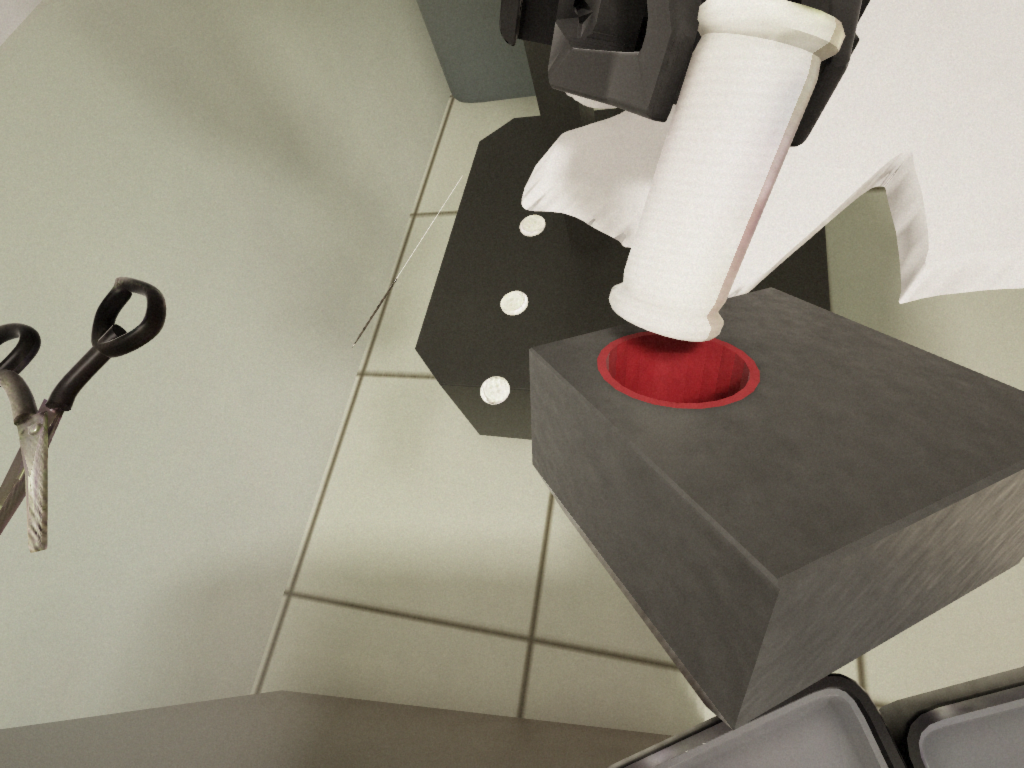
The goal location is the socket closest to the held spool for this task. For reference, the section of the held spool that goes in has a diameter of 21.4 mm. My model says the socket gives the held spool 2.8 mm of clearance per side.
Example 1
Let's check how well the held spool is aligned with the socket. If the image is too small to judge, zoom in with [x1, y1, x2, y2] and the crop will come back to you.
[260, 0, 890, 630]
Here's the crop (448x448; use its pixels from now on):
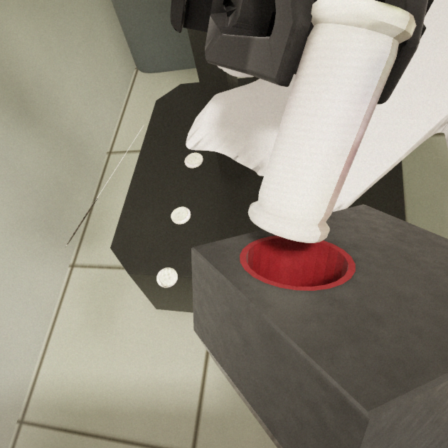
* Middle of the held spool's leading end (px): (285, 226)
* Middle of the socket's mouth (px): (295, 259)
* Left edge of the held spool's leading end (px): (247, 214)
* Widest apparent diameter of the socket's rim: 103 px
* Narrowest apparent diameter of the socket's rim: 48 px
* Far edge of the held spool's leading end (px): (286, 216)
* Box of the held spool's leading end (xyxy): [246, 211, 325, 244]
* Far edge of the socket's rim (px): (297, 237)
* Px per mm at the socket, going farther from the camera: 1.8
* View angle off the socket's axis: 61°
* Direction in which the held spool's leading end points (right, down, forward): [-0.22, 0.87, 0.45]
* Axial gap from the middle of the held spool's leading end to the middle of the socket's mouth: 9.2 mm
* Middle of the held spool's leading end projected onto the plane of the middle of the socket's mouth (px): (282, 256)
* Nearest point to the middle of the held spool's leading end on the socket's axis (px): (299, 229)

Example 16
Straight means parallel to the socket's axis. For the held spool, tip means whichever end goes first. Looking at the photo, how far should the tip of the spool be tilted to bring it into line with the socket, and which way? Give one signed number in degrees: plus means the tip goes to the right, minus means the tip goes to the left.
13°

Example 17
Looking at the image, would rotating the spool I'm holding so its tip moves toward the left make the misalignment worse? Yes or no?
Yes

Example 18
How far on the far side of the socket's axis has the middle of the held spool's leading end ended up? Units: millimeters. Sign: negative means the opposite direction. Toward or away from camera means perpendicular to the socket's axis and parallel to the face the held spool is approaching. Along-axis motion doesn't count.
+0.8

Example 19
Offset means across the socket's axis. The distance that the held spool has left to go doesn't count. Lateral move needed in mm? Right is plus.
3.7 mm

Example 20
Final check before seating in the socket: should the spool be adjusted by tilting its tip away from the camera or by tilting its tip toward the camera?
It should be adjusted by tilting its tip 8° away from the camera.
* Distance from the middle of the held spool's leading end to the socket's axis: 3.7 mm
